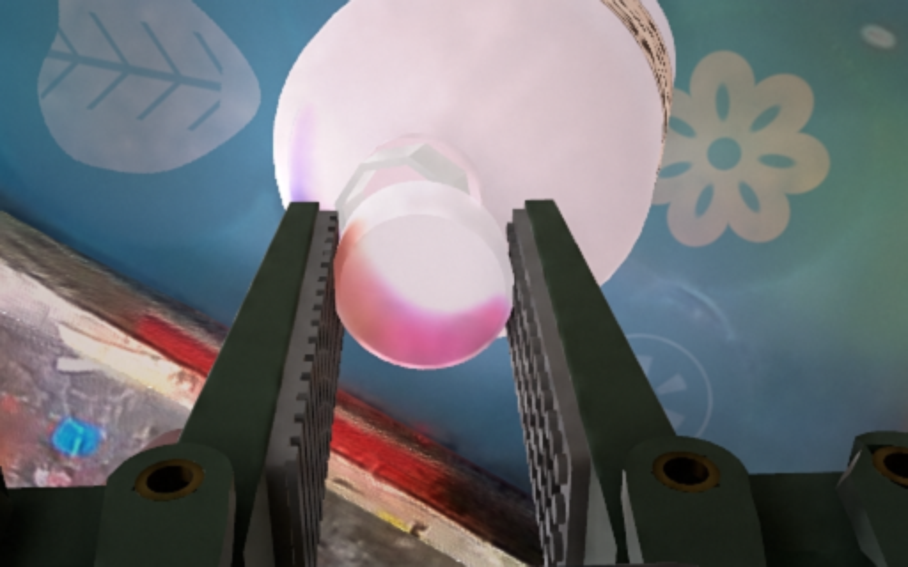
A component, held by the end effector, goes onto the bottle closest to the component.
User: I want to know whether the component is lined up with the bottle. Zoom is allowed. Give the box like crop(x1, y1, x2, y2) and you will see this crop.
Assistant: crop(260, 90, 640, 470)
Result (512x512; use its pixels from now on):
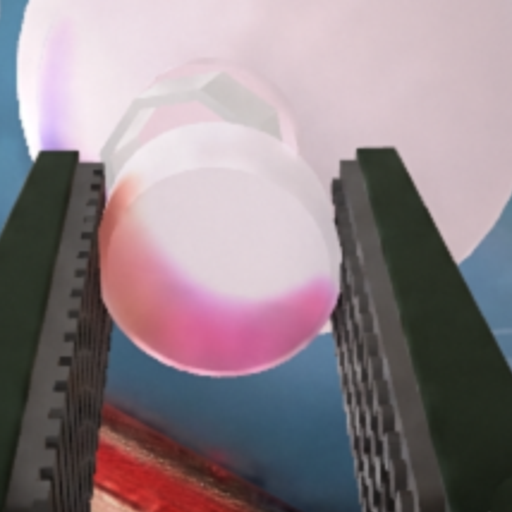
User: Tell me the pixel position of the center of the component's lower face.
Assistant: [219, 230]
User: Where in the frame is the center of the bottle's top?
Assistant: [184, 175]
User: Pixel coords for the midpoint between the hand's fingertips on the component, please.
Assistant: [219, 250]
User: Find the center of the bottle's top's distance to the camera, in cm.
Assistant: 17.5 cm
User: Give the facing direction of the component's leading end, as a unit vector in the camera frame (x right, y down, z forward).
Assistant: [-0.03, -0.30, 0.95]
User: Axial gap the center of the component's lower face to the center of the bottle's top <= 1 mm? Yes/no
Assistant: No
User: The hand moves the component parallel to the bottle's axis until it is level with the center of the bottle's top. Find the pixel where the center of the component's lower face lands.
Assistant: [235, 210]
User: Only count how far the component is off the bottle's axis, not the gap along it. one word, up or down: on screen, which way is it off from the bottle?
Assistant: down
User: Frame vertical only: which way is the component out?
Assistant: Toward the bottom
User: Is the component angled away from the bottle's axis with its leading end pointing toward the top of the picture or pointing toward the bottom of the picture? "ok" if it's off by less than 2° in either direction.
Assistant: ok
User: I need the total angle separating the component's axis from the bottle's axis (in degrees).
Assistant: 14.1
